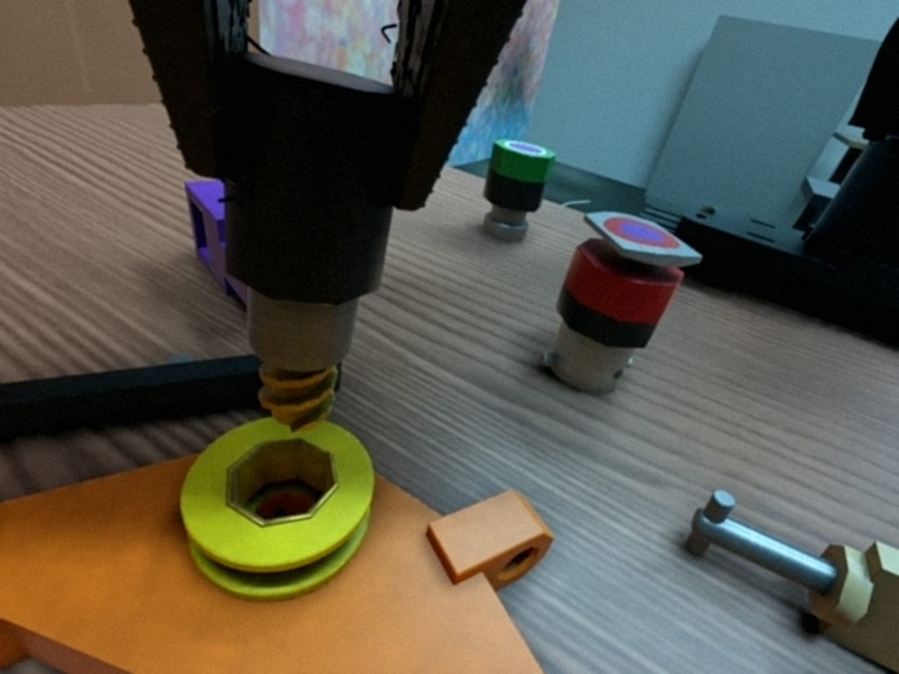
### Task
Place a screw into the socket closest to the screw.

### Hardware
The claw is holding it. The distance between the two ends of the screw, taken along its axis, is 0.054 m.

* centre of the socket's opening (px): (283, 476)
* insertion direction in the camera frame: [-0.18, 0.82, 0.55]
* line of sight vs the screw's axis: 48°
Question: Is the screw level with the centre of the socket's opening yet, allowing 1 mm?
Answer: no
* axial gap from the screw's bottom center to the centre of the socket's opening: 15 mm
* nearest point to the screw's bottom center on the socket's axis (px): (281, 421)
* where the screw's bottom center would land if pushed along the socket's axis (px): (296, 466)
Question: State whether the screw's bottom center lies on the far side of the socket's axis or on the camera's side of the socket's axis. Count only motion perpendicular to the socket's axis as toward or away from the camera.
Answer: far side
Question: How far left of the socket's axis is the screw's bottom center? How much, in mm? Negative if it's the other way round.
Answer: -2
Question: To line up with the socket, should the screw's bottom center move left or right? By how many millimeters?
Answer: left, 2 mm
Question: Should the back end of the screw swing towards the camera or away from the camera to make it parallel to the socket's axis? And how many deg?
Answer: towards, 2°
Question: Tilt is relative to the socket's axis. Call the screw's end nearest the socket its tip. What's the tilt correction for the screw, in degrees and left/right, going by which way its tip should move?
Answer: 3° right
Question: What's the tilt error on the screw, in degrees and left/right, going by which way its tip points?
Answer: 3° left
